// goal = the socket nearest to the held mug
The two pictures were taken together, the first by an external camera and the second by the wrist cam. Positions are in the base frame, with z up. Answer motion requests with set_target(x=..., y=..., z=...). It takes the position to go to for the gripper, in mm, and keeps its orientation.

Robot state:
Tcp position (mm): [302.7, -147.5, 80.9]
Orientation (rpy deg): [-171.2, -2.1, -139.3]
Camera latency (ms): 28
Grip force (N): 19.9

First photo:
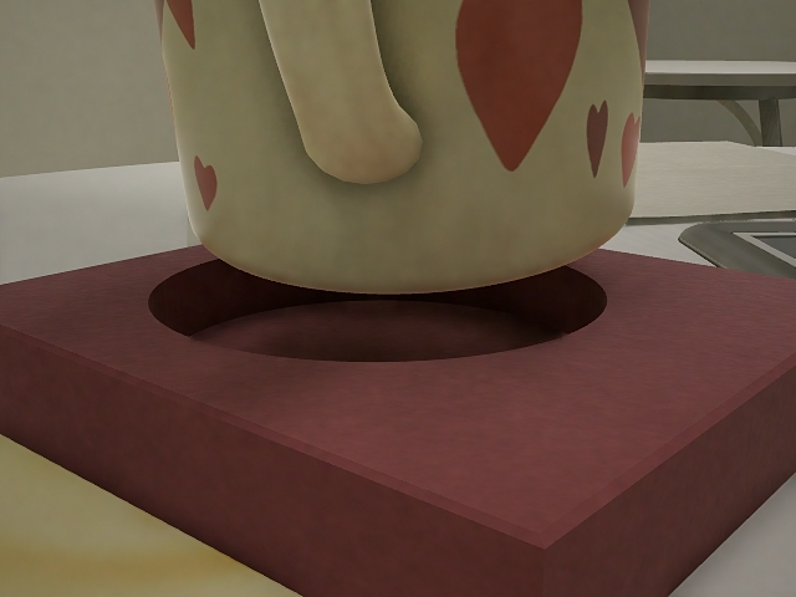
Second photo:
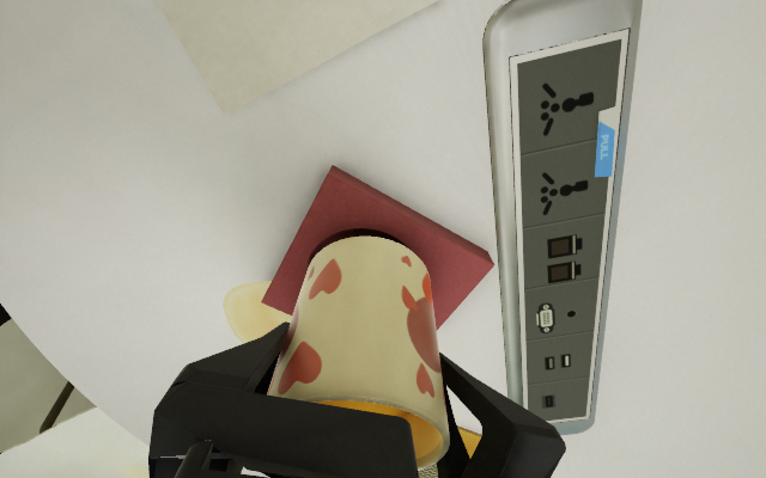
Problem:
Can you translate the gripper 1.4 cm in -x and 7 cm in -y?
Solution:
set_target(x=288.7, y=-217.5, z=80.9)
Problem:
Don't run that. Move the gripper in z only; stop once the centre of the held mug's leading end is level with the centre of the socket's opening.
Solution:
set_target(x=302.7, y=-147.5, z=67.7)
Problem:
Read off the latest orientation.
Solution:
[-171.2, -2.1, -139.3]
